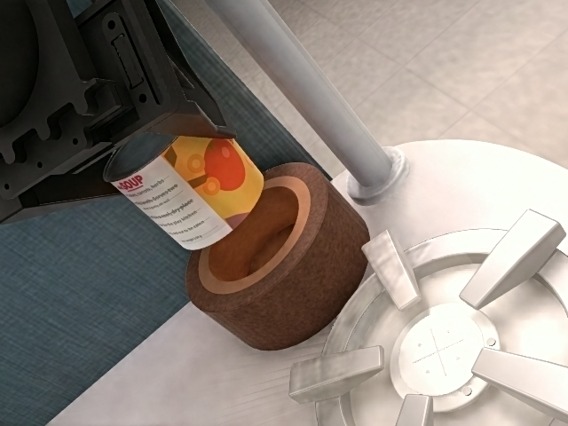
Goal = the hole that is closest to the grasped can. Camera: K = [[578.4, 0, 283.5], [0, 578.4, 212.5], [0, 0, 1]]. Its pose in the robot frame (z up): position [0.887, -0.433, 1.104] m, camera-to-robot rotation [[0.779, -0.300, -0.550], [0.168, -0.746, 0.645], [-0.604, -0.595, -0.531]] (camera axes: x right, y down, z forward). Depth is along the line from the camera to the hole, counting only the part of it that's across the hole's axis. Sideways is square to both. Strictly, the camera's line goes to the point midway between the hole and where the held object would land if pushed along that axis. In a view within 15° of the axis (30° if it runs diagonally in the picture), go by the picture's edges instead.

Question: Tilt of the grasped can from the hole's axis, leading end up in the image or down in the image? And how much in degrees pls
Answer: 4° down
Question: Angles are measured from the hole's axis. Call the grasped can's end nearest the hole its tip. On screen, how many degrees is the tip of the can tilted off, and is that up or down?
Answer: 4°, down
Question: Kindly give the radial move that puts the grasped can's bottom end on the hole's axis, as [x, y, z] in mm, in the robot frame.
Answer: [3.1, -0.6, 0.0]
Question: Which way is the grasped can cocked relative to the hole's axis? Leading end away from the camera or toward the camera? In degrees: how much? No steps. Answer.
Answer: 2° toward
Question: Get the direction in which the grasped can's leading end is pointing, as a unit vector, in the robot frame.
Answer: [-0.02, -0.07, -1.00]
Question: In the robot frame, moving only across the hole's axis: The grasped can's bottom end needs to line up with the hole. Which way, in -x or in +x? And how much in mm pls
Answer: 3.1 mm +x
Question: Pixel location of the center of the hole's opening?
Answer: [251, 232]
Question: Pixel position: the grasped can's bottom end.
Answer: [220, 207]
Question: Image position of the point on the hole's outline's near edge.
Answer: [276, 253]
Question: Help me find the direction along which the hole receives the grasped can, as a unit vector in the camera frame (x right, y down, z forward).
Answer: [0.60, 0.59, 0.53]
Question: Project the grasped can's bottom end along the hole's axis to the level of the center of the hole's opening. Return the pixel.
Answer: [248, 232]
